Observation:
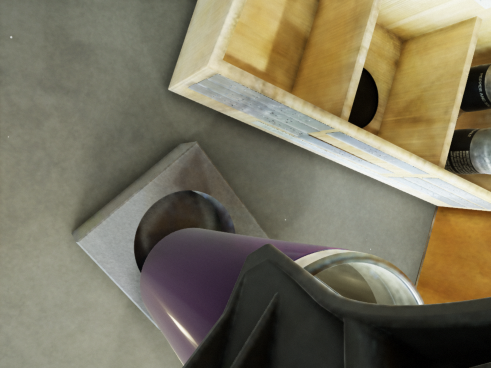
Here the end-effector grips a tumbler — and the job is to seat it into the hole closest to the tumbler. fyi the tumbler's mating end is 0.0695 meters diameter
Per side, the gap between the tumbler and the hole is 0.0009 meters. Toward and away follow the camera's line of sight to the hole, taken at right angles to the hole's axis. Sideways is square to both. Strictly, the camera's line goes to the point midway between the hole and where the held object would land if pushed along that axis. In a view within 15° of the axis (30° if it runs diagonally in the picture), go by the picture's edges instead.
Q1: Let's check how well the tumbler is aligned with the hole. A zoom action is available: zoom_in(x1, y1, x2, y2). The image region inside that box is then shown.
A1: zoom_in(90, 88, 370, 368)
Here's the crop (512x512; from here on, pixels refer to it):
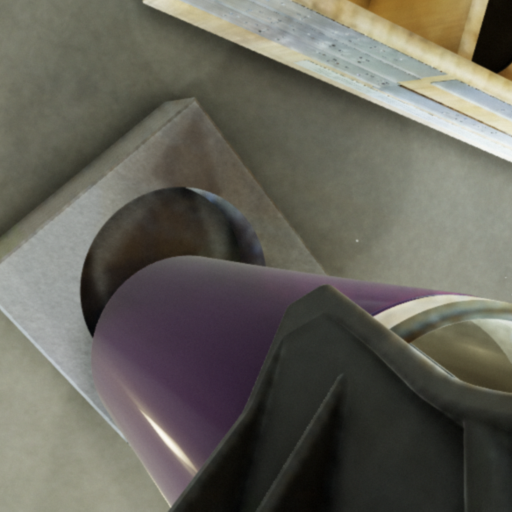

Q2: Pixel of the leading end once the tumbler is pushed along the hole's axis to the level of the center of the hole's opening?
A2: (177, 343)

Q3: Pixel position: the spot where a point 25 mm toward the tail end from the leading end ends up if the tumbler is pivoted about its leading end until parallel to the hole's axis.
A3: (206, 365)

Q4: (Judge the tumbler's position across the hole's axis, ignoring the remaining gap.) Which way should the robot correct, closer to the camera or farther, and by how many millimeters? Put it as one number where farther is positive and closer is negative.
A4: -12 mm

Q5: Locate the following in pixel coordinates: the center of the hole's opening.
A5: (178, 283)

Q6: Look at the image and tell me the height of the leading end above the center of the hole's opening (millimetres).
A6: 6

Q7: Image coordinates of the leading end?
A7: (182, 347)

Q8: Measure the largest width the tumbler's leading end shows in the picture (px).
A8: 190

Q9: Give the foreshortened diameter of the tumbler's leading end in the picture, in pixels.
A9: 169

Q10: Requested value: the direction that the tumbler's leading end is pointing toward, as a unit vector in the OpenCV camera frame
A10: [-0.45, -0.02, 0.89]

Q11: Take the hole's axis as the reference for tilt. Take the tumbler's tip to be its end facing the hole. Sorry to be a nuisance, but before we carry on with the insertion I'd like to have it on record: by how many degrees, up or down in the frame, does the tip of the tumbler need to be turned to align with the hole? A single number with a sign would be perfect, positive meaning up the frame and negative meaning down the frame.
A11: +2°

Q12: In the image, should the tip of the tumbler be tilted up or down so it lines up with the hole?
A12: up

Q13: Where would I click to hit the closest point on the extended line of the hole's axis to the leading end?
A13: (183, 286)

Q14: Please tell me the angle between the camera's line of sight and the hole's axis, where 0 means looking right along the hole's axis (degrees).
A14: 21
